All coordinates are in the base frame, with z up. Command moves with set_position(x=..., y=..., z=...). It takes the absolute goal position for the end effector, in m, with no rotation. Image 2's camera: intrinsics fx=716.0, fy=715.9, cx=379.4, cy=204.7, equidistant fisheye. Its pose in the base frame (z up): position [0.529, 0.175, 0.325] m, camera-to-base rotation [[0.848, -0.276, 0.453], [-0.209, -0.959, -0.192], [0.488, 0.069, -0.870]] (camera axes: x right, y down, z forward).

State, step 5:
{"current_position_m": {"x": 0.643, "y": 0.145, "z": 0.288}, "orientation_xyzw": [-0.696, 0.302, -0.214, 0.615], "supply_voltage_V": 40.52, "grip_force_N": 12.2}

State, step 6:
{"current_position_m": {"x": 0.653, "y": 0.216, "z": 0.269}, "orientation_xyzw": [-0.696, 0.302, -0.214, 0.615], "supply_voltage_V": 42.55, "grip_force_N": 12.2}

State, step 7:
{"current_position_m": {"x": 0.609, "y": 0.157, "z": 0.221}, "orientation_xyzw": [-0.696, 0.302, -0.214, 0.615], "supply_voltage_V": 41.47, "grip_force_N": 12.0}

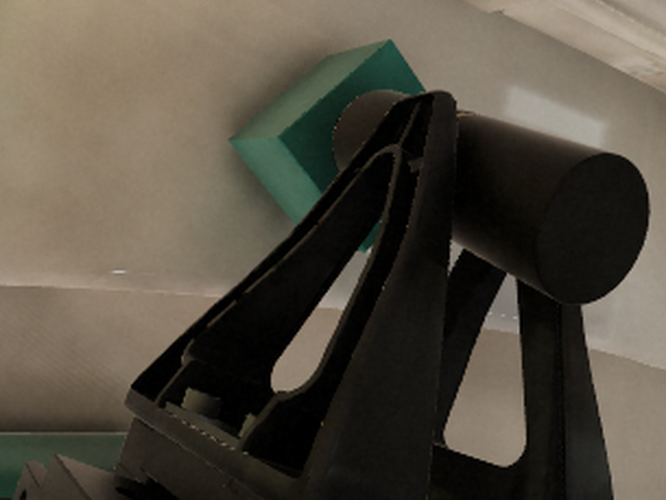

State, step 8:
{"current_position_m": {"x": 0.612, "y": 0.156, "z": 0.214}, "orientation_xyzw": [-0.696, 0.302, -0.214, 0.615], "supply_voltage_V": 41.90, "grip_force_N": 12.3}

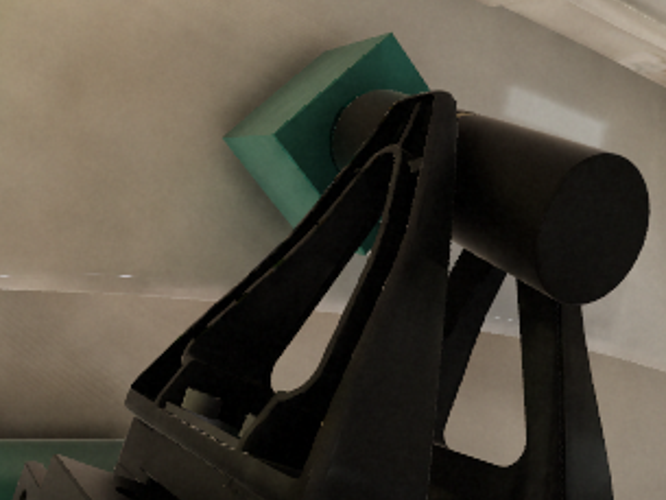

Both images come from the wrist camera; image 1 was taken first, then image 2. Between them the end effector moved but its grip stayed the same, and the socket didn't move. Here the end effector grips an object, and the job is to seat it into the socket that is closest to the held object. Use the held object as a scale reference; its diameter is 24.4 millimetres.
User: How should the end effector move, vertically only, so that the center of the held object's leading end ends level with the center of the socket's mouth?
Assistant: set_position(x=0.612, y=0.156, z=0.209)
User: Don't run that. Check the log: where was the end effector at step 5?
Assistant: {"x": 0.643, "y": 0.145, "z": 0.288}
